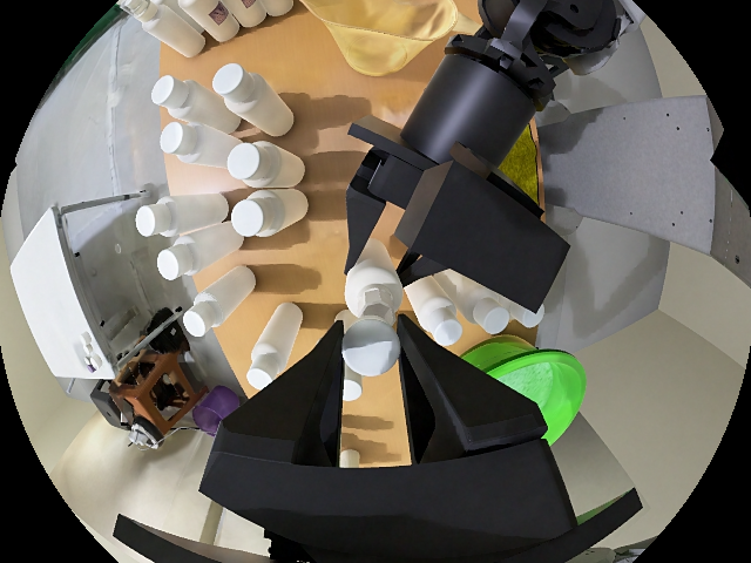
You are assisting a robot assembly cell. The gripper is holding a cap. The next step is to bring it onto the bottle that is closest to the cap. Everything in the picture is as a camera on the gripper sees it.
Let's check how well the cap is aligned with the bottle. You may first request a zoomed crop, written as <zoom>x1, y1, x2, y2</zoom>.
<zoom>300, 260, 450, 410</zoom>
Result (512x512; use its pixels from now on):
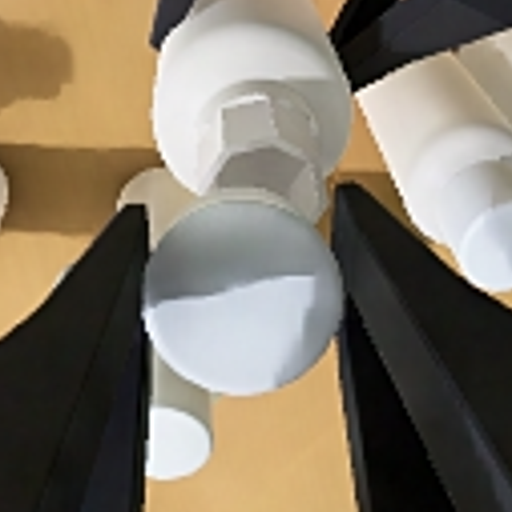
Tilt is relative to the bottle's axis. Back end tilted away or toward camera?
toward
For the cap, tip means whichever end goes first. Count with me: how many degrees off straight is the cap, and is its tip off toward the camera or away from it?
24 degrees, away from the camera.
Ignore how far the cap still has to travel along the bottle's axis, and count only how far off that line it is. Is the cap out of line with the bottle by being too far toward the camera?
No
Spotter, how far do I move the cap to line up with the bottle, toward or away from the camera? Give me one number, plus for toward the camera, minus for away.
+7.6 mm
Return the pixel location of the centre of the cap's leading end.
(240,271)
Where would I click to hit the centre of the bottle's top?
(264,196)
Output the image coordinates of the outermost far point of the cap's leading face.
(251,354)
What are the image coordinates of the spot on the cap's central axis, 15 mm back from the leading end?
(241,289)
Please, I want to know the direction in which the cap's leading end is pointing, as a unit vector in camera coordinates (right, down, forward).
[-0.03, 0.07, 1.00]
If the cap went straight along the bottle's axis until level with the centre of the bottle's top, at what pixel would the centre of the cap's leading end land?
(237,243)
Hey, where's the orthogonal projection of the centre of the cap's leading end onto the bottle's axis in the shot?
(268,223)
